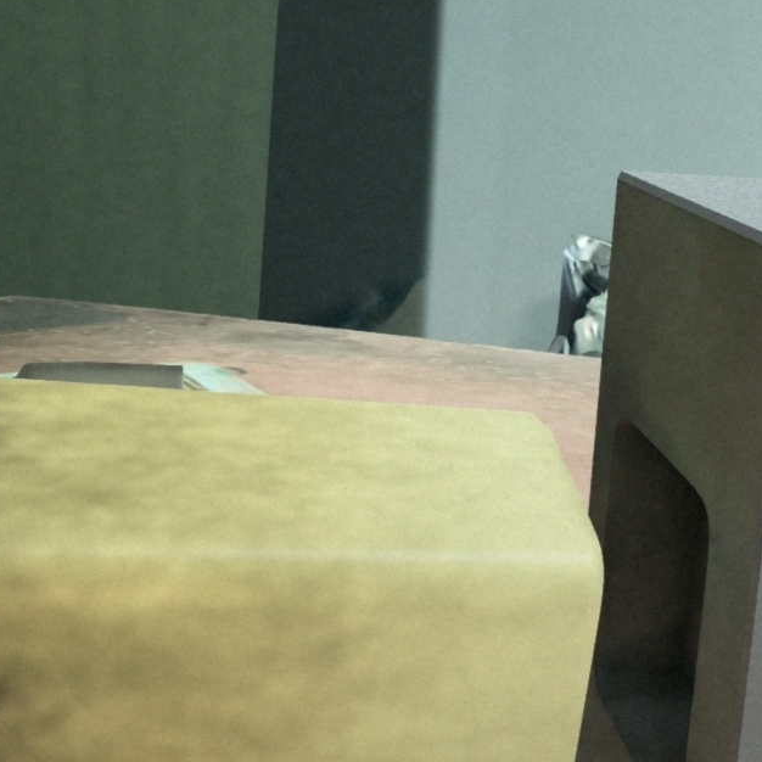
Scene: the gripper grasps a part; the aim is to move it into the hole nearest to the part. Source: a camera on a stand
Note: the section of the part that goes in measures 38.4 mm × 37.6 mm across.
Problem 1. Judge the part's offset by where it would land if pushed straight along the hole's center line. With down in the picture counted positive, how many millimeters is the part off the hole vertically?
0.8 mm
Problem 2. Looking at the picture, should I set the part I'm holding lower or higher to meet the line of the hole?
higher
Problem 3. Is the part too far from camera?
No
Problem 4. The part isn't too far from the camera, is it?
No, it isn't.
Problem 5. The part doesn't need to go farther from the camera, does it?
Yes, it does.
